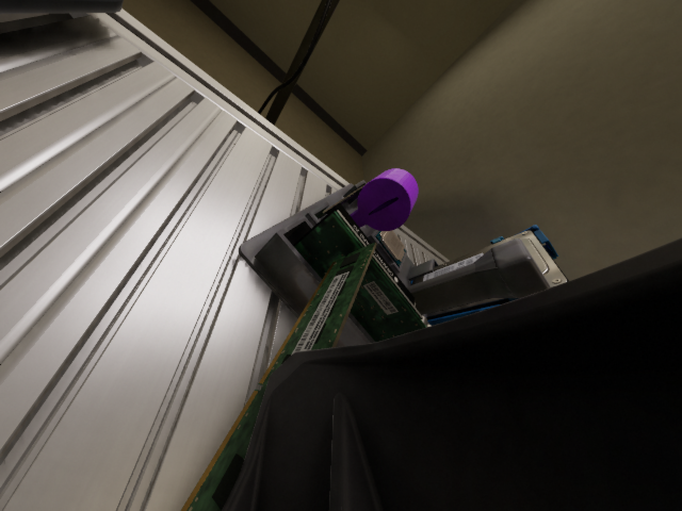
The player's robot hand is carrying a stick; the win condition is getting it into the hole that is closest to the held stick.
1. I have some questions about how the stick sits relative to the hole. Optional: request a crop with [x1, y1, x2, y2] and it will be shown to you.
[220, 120, 460, 360]
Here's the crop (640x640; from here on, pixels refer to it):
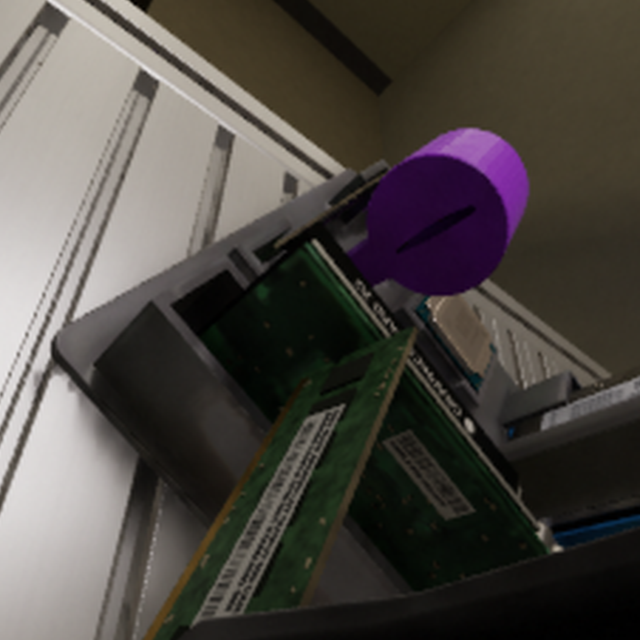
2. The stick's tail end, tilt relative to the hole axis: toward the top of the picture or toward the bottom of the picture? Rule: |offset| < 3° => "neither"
Down
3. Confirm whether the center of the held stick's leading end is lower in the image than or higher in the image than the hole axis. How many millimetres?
2.8 mm higher
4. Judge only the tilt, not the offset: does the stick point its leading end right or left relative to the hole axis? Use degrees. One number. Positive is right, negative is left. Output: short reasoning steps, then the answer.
Leading end at (356, 354)
50 mm back along its center line: (250, 559)
If it were straight, that would be at (223, 527)
The difference has a component of 23.5 px right
At about 6.39 px/mm, that's 23.5 / 6.39 = 3.7 mm
Its tail end leans asin(3.7 / 50) = 4° that way, so its leading end points left
=> -4
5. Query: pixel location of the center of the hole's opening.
(433, 230)
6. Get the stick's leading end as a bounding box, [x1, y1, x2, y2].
[303, 325, 418, 378]
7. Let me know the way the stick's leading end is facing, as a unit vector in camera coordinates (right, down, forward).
[0.36, -0.60, 0.71]
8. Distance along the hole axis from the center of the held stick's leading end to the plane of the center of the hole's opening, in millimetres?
89.5 mm
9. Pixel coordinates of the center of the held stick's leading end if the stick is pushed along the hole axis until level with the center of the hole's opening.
(455, 225)
